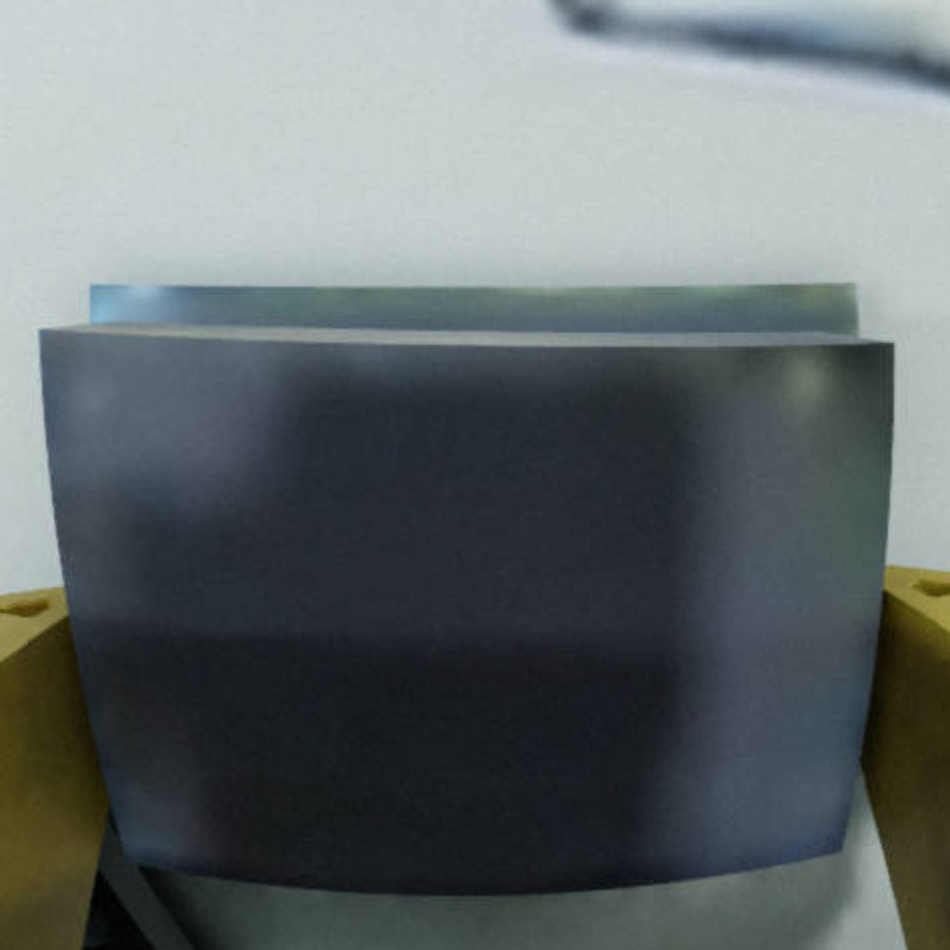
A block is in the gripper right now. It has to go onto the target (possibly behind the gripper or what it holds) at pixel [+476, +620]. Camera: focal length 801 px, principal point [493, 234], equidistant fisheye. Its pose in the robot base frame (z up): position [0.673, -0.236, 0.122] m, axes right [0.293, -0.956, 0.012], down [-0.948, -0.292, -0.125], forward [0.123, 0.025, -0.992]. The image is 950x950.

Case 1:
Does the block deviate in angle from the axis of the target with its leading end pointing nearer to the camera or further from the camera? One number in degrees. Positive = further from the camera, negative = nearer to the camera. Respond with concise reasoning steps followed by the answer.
Leading end at [474, 593]
10 mm back along its center line: [474, 625]
If it were straight, that would be at [473, 620]
The difference has a component of 5.6 px further from the camera
At about 7.9 px/mm, that's 5.6 / 7.9 = 0.7 mm
Its tail end leans asin(0.7 / 10) = 4° that way, so its leading end points nearer to the camera
=> -4
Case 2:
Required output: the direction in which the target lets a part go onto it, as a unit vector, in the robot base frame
[0.00, 0.00, -1.00]
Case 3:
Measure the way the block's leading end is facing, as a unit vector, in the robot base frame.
[0.06, 0.03, -1.00]
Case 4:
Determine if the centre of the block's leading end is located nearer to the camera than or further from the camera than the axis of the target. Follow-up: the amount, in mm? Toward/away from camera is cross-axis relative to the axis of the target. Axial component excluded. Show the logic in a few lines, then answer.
Leading end at [474, 593], target at [476, 620]
Gap along the axis ≈ 14.6 mm
Pushed straight on, it lands at [475, 562]
Its miss has a component of 58.6 px nearer to the camera
Scale that way ≈ 6.36 px/mm
Offset = 58.6 / 6.36 = 9.2 mm
=> nearer, 9.2 mm
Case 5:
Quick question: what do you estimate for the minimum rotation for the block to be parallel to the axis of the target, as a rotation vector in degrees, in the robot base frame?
[-2, 4, 0]
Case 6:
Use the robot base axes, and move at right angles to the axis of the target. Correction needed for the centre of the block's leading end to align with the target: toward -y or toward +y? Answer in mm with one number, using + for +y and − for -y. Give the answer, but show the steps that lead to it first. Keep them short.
Move to the right ≈ 0.4 mm, along [0.27, -0.96, 0.00]
Move further from the camera ≈ 9.2 mm, along [-0.96, -0.27, 0.00]
y: 0.4 × -0.96 + 9.2 × -0.27 = -2.9 mm
=> -2.9
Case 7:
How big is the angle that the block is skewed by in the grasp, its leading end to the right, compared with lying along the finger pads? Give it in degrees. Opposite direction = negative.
0
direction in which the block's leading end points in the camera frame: [-0.02, 0.05, 1.00]
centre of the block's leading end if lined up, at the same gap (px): [475, 658]
